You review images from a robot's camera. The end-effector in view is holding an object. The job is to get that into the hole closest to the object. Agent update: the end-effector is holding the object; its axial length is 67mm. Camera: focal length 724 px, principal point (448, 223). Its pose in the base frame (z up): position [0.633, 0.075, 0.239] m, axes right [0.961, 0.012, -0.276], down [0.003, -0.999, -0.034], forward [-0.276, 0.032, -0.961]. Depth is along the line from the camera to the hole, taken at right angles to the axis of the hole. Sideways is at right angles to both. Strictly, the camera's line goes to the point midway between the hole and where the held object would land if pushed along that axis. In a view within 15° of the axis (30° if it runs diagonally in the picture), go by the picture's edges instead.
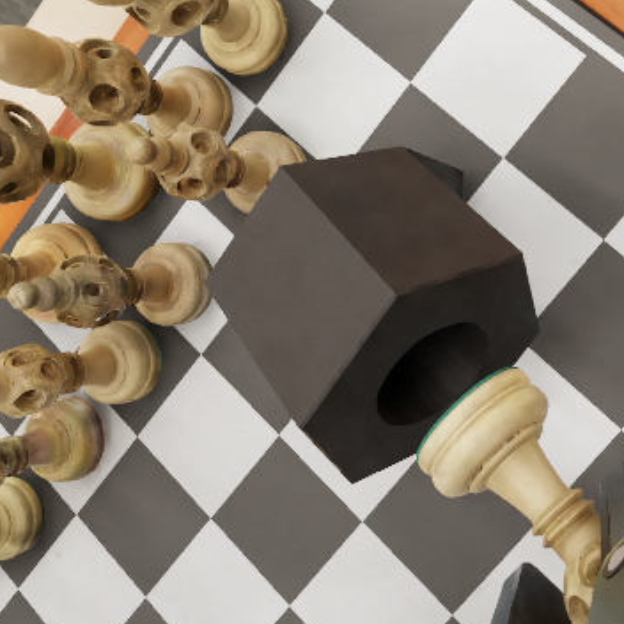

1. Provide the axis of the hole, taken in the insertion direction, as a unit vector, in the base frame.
[-0.73, 0.56, -0.38]
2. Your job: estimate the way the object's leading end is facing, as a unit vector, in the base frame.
[-0.74, 0.63, -0.24]
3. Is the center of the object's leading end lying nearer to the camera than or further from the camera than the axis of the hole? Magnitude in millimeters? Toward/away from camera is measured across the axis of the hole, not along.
0.7 mm nearer
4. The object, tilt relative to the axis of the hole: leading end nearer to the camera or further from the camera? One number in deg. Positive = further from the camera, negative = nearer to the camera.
-9.1
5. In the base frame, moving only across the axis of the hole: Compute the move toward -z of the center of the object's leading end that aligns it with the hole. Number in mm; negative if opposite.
0.6
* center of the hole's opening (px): (435, 374)
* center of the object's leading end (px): (468, 413)
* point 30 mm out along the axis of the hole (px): (530, 484)
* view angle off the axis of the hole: 61.7°
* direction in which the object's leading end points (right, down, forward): [-0.64, -0.62, 0.46]
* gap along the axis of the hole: 11.8 mm
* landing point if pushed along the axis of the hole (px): (434, 373)
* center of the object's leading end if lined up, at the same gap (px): (469, 414)
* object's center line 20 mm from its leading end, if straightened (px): (535, 491)
